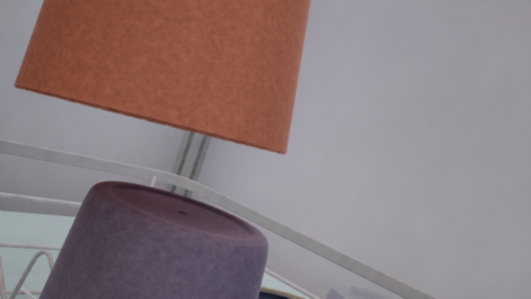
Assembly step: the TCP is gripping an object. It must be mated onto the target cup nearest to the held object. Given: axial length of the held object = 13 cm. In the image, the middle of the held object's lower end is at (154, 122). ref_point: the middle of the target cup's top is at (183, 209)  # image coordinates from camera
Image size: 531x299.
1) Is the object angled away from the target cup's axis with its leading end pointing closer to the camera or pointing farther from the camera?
Closer
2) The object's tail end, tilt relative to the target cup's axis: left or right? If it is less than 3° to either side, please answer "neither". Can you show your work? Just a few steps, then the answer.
Leading end at (154, 122)
30 mm back along its center line: (177, 32)
If it were straight, that would be at (184, 33)
The difference has a component of 7.4 px left
At about 3.16 px/mm, that's 7.4 / 3.16 = 2.3 mm
Its tail end leans asin(2.3 / 30) = 4° that way, so its leading end points right
Answer: Left
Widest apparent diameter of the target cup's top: 182 px
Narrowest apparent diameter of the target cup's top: 33 px
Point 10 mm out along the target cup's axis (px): (193, 180)
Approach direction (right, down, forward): [-0.32, 0.94, 0.05]
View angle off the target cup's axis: 80°
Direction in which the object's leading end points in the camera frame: [-0.24, 0.97, 0.00]
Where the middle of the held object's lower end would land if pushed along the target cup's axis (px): (131, 192)
